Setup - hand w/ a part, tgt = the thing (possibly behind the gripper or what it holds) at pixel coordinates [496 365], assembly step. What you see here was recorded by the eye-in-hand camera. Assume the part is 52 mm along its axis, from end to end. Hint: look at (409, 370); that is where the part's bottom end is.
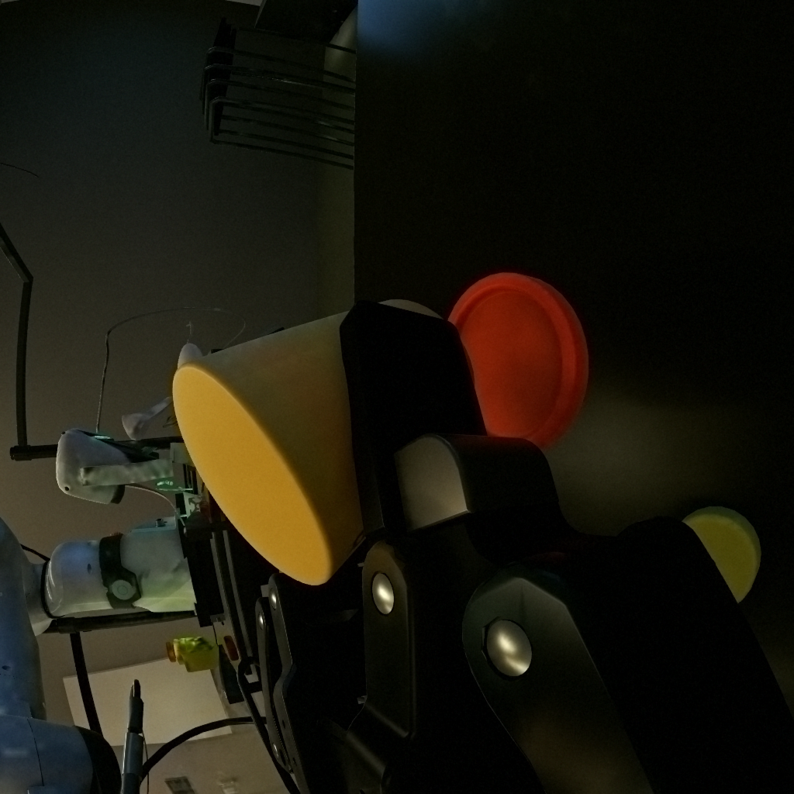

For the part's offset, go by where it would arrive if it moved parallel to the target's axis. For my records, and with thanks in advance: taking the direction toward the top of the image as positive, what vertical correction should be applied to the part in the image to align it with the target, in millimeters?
+1 mm

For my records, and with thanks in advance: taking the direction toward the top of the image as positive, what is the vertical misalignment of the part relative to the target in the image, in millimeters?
-1 mm

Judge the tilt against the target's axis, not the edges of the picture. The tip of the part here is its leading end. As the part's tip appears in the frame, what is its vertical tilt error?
Tip tilted up

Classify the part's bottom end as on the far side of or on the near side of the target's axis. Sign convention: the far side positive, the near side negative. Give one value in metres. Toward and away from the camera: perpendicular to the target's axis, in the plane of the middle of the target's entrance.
0.003

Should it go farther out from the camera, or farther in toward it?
Farther in toward the camera, 3 mm.

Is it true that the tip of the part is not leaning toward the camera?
Yes

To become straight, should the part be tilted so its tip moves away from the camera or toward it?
It should be tilted so its tip moves toward the camera.

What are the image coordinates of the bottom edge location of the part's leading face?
(426, 435)

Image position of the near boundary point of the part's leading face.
(472, 361)

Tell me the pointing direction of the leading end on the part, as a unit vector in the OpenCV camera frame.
[0.60, -0.42, 0.68]

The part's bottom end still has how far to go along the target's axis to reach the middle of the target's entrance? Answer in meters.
0.028 m

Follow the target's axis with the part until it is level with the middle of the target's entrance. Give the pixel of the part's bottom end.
(488, 369)

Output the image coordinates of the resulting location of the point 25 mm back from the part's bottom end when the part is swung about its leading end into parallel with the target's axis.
(316, 372)
